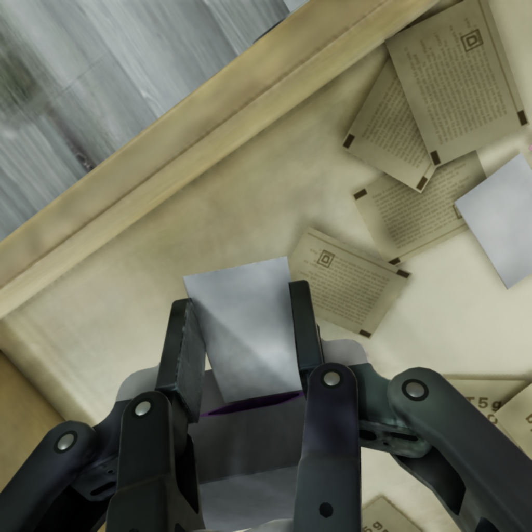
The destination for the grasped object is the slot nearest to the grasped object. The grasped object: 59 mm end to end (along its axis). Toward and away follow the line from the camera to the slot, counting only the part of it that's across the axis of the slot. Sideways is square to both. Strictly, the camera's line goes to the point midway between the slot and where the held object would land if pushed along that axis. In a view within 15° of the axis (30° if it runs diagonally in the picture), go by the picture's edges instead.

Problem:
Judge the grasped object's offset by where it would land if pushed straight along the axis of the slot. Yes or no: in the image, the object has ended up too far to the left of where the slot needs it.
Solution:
No
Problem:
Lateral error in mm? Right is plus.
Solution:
7.3 mm
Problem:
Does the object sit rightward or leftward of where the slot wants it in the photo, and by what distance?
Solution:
Rightward, 7.3 mm
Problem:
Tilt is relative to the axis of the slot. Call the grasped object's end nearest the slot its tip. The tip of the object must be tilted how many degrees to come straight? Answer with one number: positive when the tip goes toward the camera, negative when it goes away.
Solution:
-13°
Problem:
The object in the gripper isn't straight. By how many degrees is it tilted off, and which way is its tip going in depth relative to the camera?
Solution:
13°, tip toward the camera
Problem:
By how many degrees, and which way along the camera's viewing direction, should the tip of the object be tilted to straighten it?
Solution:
13° away from the camera
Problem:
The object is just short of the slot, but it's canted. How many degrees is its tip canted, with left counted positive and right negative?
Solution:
+6°
